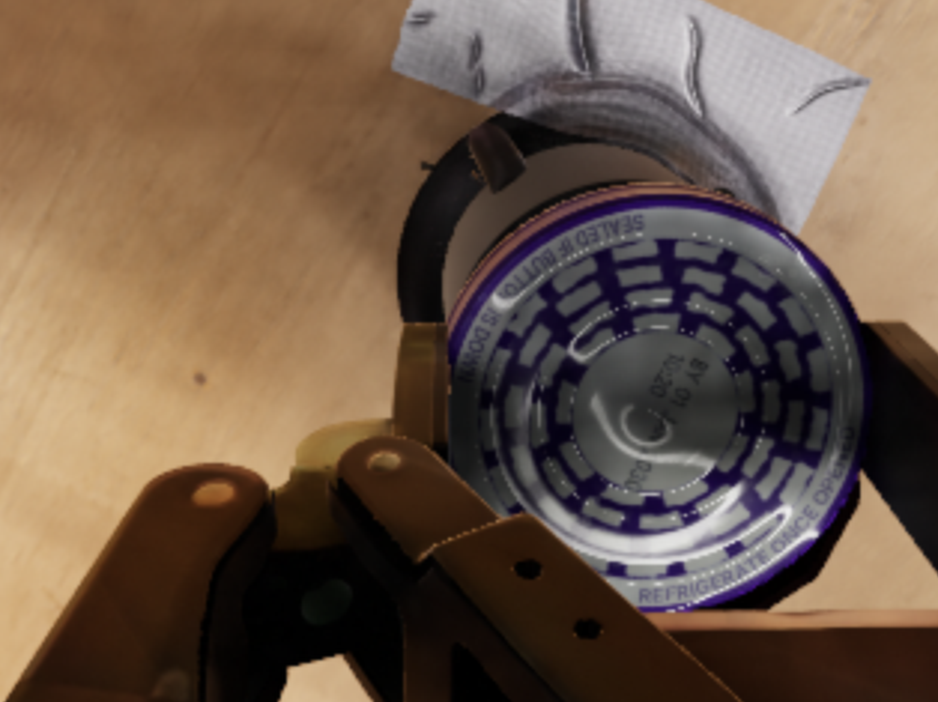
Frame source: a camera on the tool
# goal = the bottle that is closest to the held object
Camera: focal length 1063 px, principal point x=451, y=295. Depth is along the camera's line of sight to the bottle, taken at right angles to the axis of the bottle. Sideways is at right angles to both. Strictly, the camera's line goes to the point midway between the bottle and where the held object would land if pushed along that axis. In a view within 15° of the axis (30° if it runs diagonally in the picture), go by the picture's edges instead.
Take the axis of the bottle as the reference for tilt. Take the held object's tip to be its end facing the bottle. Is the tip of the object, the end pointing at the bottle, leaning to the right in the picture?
No
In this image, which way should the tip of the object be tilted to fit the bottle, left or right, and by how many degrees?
Right, 2 degrees
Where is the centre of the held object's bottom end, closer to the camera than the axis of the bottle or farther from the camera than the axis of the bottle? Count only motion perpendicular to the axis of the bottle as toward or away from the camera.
closer
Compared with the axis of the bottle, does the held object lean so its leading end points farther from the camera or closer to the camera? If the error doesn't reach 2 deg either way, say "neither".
farther
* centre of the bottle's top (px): x=685, y=482
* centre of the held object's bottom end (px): x=645, y=397
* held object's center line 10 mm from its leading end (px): x=658, y=417
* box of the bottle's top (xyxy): [509, 313, 860, 636]
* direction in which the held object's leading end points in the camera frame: [-0.02, -0.20, 0.98]
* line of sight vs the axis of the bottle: 29 deg
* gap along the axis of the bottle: 8.5 mm
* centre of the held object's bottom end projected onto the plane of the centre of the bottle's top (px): x=635, y=378
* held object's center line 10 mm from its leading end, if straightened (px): x=657, y=422
